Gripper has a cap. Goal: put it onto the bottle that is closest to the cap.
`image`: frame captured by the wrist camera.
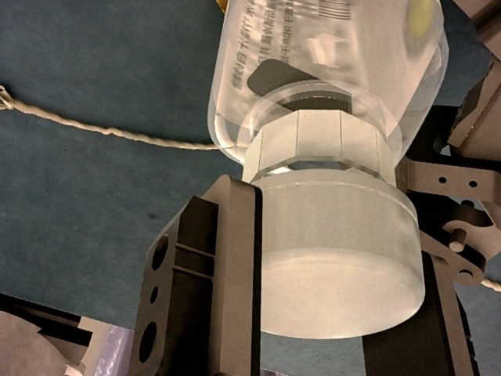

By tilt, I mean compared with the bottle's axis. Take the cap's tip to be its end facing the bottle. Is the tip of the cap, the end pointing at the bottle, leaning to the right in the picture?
No
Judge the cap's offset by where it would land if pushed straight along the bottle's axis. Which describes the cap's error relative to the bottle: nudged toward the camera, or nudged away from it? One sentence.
It's nudged toward the camera.
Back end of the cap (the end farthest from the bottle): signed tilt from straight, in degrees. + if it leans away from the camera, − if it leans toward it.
10°
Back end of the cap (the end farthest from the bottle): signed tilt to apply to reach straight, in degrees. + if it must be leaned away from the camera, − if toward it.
-10°
